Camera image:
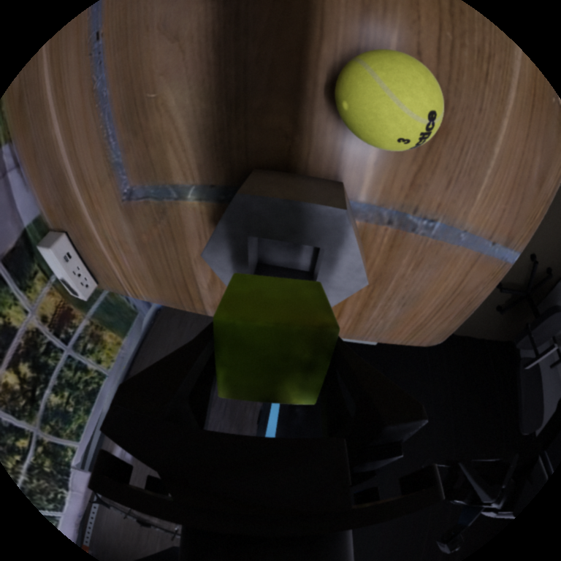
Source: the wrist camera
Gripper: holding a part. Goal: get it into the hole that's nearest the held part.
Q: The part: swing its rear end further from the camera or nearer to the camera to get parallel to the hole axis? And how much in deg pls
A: Further, 26°

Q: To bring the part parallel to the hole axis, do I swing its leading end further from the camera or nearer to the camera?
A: Nearer

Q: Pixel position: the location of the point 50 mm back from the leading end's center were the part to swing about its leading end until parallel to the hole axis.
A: [257, 383]

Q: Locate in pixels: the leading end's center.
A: [273, 314]

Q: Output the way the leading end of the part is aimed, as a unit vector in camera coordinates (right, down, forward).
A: [-0.01, -0.39, 0.92]

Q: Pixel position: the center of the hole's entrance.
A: [282, 269]

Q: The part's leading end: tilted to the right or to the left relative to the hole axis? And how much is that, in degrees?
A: Left, 6°

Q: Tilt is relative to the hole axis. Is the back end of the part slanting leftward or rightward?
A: It slants rightward.

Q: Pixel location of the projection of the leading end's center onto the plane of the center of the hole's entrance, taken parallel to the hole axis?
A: [283, 268]

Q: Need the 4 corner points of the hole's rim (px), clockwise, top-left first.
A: [247, 235], [325, 248], [311, 297], [249, 286]

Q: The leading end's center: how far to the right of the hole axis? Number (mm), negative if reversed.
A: +0.3

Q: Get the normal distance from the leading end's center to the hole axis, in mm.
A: 1.0 mm
